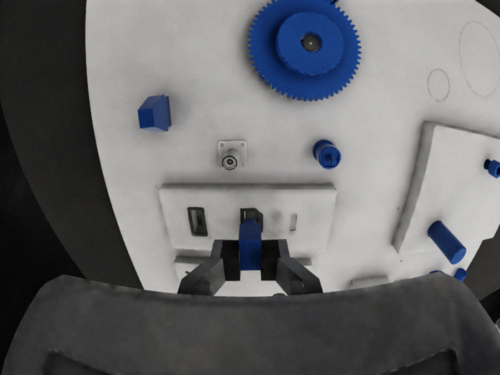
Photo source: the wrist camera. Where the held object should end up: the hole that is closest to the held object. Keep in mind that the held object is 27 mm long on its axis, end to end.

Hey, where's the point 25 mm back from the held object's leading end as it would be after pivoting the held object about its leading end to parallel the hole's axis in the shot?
(248, 256)
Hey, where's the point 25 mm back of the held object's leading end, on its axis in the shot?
(250, 253)
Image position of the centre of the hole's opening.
(251, 223)
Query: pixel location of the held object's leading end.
(250, 229)
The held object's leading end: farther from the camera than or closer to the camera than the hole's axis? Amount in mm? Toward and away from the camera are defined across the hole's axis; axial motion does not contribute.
Farther, 0.2 mm
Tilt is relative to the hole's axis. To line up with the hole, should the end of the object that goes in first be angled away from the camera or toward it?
toward
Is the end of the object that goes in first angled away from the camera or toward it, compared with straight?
away
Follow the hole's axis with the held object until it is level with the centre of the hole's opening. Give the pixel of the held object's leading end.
(250, 223)
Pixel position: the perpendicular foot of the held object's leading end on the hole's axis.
(251, 229)
